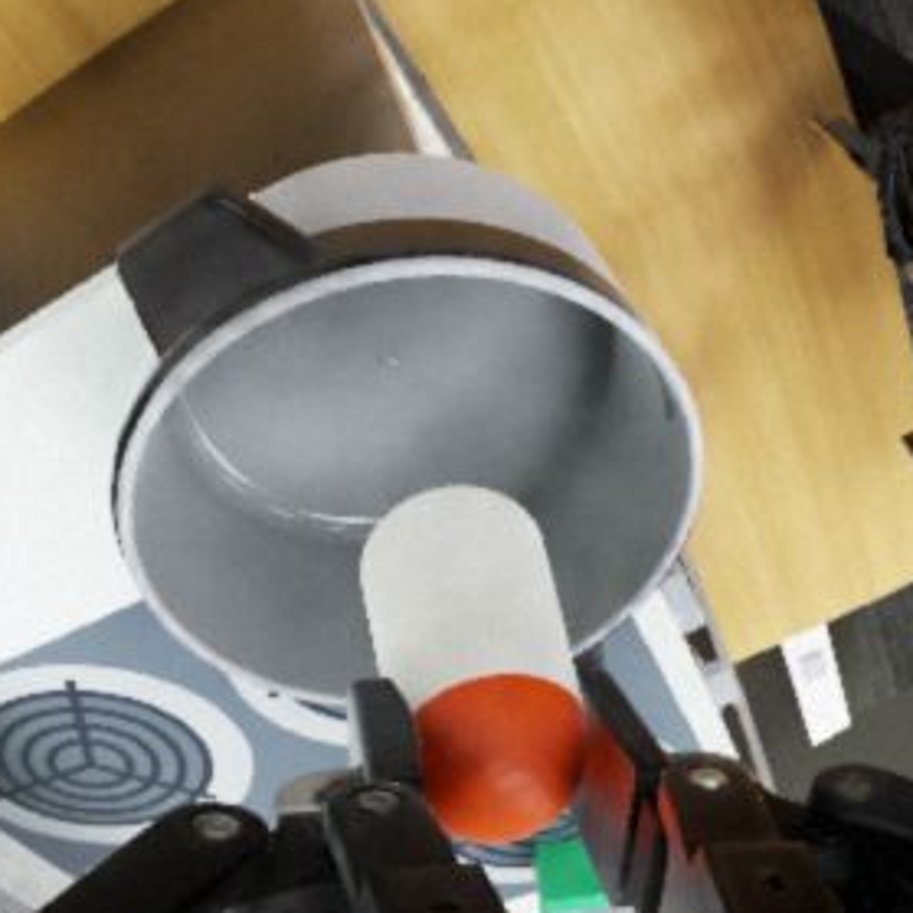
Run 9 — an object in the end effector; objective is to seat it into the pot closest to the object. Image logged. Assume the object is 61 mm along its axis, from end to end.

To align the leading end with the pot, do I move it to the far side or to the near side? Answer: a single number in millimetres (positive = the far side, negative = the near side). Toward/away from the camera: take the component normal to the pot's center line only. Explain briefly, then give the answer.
Leading end at (450, 556), pot at (418, 527)
Gap along the axis ≈ 23.6 mm
Pushed straight in, it lands at (434, 471)
Its miss has a component of 52.4 px to the near side
Scale that way ≈ 3.61 px/mm
Offset = 52.4 / 3.61 = 14.5 mm
=> 14.5
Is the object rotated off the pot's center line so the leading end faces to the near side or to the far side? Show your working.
Leading end at (450, 556)
50 mm back along its center line: (495, 762)
If it were straight, that would be at (491, 790)
The difference has a component of 24.4 px to the near side
At about 3.5 px/mm, that's 24.4 / 3.5 = 7.0 mm
Its rear end leans asin(7.0 / 50) = 8° that way, so its leading end points to the far side
=> far side
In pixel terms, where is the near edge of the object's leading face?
(437, 483)
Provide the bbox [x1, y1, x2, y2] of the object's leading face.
[362, 481, 537, 623]
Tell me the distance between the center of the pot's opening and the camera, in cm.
22.5 cm
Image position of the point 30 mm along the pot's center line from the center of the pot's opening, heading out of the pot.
(436, 638)
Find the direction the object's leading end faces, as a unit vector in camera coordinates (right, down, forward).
[0.05, -0.55, 0.83]
